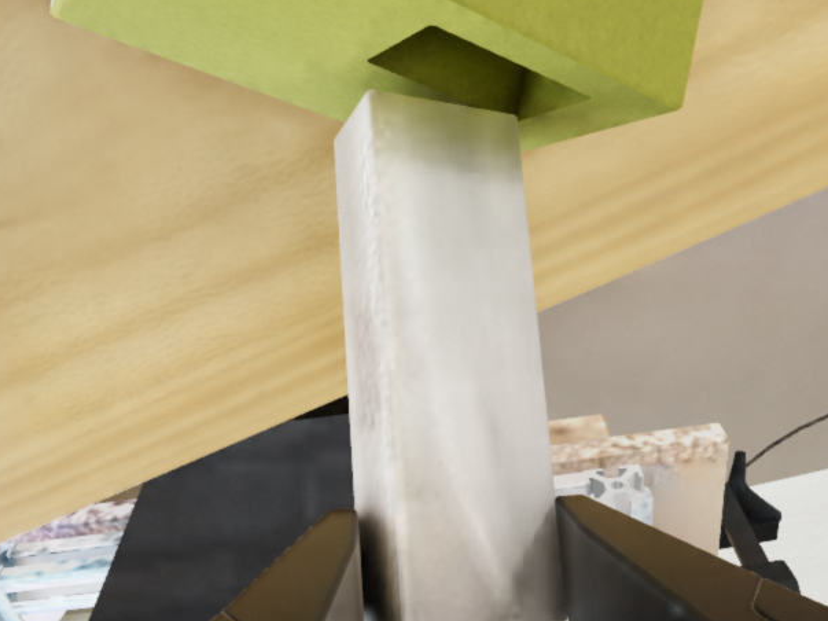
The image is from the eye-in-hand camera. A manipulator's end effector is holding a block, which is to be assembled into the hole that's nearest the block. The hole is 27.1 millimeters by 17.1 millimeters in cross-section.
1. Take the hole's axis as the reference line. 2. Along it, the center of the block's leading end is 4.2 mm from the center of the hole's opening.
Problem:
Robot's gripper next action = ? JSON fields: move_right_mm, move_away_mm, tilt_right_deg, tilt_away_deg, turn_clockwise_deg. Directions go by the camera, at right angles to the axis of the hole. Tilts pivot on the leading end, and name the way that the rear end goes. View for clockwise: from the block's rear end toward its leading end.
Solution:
{"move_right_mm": 6.5, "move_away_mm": -10.7, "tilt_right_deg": -14, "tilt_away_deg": 12, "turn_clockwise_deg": 7}

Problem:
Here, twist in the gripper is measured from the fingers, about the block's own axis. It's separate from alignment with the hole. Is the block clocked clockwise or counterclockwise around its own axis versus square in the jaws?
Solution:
Clockwise

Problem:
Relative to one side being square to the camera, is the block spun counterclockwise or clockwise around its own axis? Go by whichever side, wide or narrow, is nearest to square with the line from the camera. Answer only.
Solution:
Clockwise
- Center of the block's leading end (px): (424, 126)
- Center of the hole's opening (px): (478, 79)
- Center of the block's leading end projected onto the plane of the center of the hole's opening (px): (429, 99)
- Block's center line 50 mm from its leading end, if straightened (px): (365, 446)
